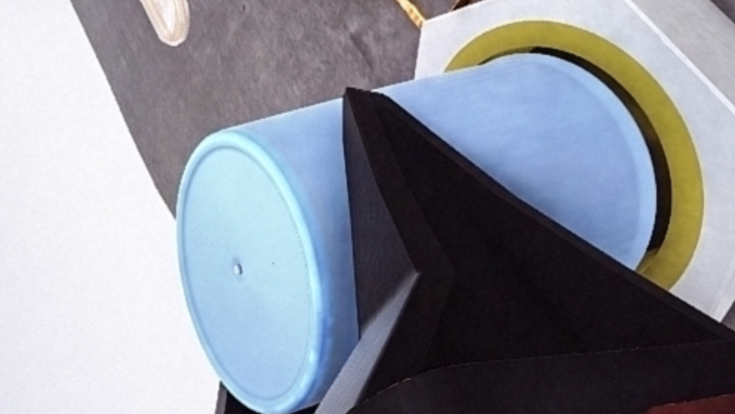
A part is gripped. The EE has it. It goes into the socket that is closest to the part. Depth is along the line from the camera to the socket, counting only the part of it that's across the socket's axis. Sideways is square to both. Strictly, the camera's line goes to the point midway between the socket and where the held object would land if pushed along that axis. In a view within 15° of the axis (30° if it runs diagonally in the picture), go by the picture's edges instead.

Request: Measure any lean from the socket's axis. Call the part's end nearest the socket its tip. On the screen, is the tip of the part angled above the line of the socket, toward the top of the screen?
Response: No

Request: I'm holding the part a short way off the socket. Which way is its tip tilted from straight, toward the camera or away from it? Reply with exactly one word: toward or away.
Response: away

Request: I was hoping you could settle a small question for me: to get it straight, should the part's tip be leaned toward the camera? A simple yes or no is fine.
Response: Yes

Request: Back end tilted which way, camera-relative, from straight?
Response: Toward the camera.
